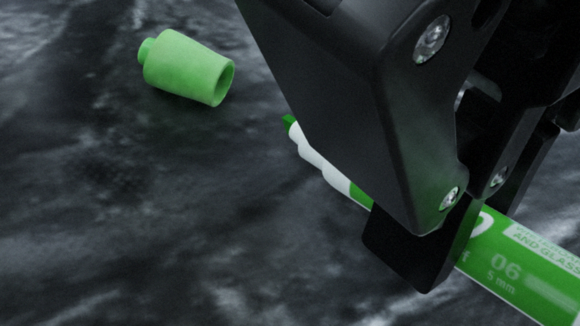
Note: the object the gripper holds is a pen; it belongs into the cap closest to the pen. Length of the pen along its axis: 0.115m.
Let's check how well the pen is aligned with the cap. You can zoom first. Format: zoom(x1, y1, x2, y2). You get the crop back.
zoom(170, 20, 330, 180)
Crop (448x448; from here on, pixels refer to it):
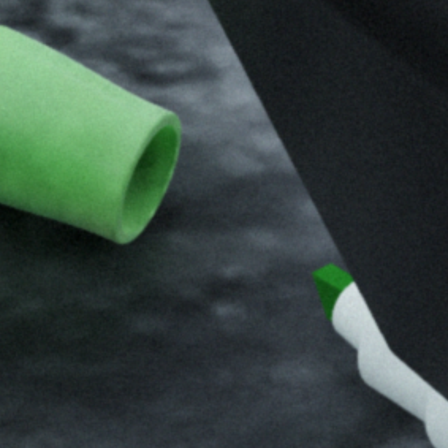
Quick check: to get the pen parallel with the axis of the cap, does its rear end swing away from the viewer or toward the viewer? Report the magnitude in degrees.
26.4° away
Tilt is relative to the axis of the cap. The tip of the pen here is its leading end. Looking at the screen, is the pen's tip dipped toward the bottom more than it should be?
No
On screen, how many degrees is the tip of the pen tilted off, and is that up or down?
6.3°, up
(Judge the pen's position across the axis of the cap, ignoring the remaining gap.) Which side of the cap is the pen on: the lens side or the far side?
the lens side
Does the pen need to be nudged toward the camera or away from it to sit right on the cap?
Away from it
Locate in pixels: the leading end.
(321, 278)
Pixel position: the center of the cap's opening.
(149, 179)
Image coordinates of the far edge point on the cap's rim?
(165, 186)
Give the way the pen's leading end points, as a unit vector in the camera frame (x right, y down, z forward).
[-0.68, -0.45, 0.58]
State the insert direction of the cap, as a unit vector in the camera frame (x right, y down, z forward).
[-0.90, -0.40, 0.17]
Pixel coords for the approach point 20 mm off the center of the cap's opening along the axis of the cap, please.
(312, 249)
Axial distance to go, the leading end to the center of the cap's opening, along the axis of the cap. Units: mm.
23 mm
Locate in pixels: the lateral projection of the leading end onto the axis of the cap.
(338, 261)
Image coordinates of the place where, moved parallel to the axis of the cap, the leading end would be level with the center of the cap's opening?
(128, 195)
